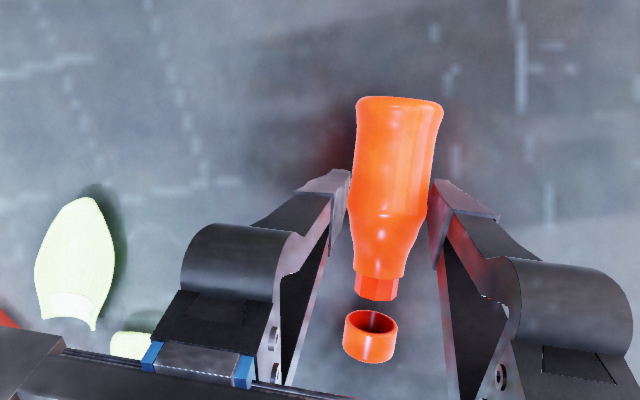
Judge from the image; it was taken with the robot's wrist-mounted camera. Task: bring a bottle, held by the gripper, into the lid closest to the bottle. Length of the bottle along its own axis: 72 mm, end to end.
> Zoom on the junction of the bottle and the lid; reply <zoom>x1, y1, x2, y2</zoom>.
<zoom>260, 140, 520, 400</zoom>
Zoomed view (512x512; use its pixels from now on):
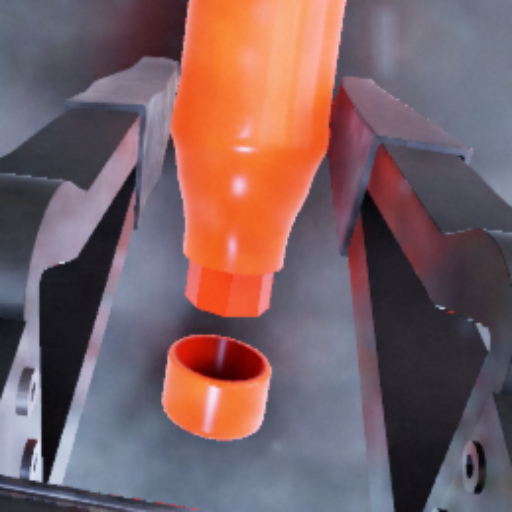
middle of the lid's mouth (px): (219, 357)
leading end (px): (226, 301)
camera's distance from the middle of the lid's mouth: 17.1 cm
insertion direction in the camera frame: [-0.12, 0.97, 0.20]
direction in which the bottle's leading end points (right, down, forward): [-0.10, 0.98, 0.17]
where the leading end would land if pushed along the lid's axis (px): (217, 362)

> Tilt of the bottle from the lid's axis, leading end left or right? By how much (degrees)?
right, 1°

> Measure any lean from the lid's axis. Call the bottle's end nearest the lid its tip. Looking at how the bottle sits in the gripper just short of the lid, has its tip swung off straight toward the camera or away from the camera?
Its tip has swung 2° toward the camera.
